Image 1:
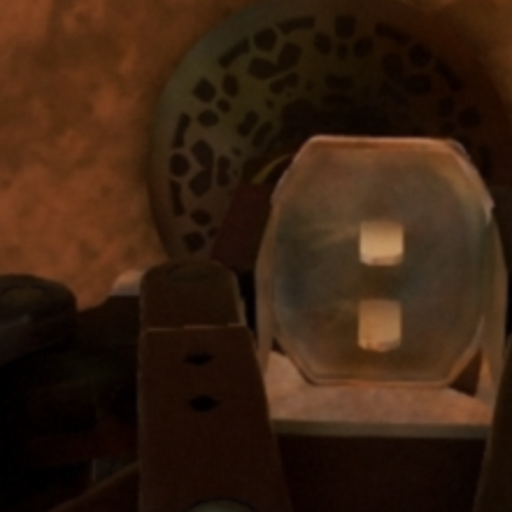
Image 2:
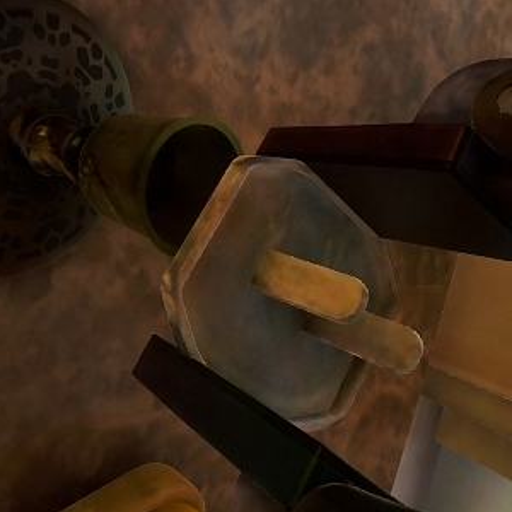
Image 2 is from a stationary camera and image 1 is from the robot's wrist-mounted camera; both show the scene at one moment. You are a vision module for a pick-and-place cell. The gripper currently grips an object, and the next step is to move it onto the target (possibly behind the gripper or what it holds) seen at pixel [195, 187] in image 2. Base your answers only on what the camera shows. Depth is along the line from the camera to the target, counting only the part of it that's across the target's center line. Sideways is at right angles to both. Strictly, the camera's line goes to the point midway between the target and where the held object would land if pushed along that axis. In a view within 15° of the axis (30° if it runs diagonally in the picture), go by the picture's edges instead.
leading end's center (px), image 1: [381, 262]
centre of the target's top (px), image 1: [310, 222]
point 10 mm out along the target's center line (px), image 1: [306, 230]
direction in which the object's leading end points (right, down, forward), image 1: [0.00, -0.33, 0.95]
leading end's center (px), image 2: [280, 289]
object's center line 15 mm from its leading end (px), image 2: [363, 321]
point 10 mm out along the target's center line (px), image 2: [231, 197]
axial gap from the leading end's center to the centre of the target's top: 30.1 mm
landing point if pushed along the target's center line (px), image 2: [157, 235]
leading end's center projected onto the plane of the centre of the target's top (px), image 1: [381, 234]
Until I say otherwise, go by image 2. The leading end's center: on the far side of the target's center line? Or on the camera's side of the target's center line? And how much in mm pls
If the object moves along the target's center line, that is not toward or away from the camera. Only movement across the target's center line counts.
camera's side, 5.9 mm
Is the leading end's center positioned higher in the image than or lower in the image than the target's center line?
lower
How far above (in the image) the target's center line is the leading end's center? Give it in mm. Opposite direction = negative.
-11.7
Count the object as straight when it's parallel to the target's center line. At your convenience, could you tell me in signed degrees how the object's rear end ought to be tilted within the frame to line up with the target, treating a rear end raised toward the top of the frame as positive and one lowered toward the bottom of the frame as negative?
-2.2°
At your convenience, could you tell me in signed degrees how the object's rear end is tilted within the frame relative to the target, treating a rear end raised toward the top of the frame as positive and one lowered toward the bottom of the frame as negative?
+2.2°
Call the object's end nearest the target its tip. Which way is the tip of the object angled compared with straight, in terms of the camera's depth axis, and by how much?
Away from the camera, 7.5°
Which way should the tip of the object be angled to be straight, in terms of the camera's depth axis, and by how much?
Toward the camera, 7.5°
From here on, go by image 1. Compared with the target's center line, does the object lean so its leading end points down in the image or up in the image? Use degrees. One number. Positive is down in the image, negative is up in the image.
-7.8
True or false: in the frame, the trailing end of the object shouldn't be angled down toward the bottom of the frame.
True
